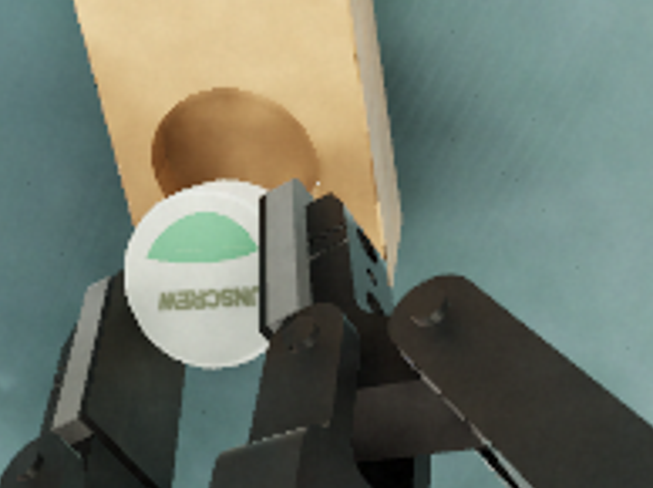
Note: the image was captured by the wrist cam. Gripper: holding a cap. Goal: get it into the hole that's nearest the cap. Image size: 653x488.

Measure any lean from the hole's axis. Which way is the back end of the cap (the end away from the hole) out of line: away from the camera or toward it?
Toward it
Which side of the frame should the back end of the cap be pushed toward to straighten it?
Right
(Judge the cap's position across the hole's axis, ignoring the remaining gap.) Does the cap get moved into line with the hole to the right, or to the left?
left
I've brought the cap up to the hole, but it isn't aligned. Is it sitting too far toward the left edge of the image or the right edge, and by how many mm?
The right edge, 7 mm
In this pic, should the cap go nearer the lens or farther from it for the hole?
Nearer
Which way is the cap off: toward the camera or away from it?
Away from the camera, 8 mm.
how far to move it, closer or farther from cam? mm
closer, 8 mm
